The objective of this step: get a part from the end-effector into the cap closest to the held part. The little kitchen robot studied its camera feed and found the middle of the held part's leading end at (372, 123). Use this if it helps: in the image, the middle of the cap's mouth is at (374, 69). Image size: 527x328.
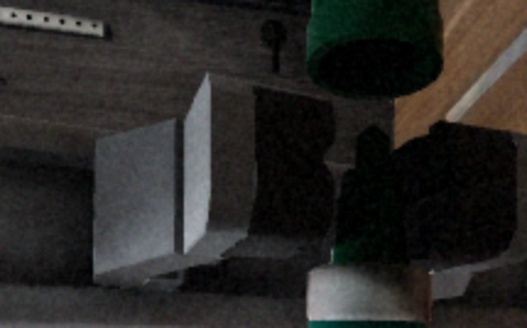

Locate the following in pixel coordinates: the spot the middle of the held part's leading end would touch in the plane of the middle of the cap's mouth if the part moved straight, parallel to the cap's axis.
(373, 81)
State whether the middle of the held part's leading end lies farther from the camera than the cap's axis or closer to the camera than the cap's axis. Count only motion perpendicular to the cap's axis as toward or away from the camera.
Farther
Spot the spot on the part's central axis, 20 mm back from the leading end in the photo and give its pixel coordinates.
(369, 270)
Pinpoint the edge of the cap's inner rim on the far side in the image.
(374, 96)
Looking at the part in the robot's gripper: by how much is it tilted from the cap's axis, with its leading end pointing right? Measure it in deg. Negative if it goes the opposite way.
0.5
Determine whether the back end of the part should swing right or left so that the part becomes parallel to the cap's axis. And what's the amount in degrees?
Right, 0.5°
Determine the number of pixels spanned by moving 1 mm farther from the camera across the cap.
3.9
